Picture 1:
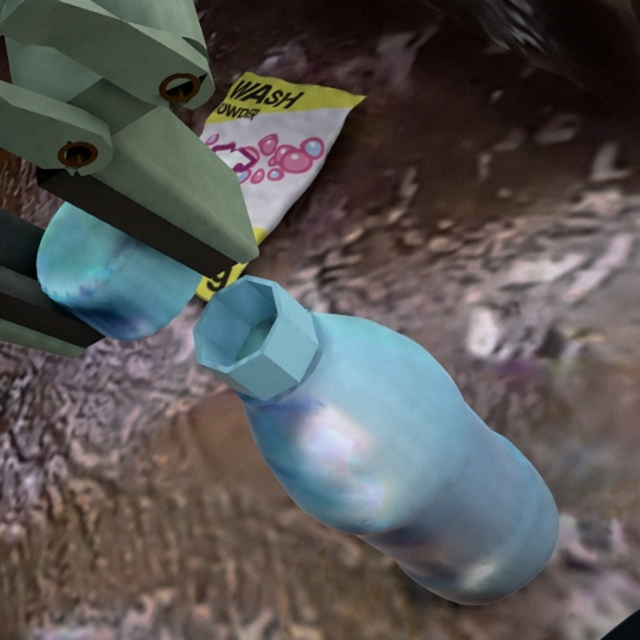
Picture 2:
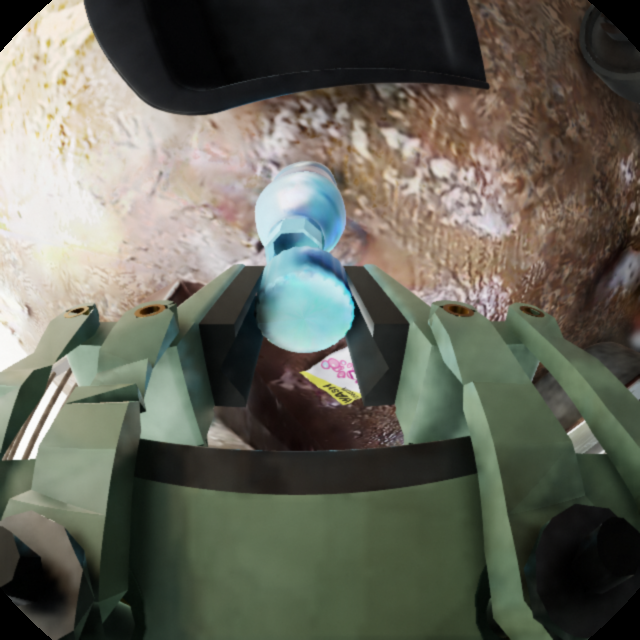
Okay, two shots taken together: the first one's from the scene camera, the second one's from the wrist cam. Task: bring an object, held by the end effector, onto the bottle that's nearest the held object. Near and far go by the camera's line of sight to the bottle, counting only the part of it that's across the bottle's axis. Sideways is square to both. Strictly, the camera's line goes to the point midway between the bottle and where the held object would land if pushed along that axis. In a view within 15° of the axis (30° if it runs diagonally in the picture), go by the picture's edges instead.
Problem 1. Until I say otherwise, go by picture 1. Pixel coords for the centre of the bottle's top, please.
x=236, y=322
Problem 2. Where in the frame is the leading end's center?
x=151, y=277
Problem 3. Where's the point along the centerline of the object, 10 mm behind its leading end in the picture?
x=120, y=254
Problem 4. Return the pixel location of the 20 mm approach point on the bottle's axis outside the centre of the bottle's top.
x=184, y=280
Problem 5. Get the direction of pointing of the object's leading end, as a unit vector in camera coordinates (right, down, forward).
[0.52, 0.46, 0.72]
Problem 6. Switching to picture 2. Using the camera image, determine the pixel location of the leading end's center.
x=304, y=285
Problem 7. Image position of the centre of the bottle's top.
x=294, y=256
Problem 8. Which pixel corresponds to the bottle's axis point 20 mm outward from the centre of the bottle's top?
x=291, y=278
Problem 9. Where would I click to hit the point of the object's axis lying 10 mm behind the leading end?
x=304, y=301
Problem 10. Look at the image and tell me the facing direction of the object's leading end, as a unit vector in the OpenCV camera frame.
[-0.05, -0.60, 0.80]
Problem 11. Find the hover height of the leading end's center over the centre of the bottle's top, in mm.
25.3
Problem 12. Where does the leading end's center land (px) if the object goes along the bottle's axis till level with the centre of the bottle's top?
x=305, y=256
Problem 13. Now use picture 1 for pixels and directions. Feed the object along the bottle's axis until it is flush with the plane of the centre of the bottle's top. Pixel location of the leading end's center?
x=218, y=331
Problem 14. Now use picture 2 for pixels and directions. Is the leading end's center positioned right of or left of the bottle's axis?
Right
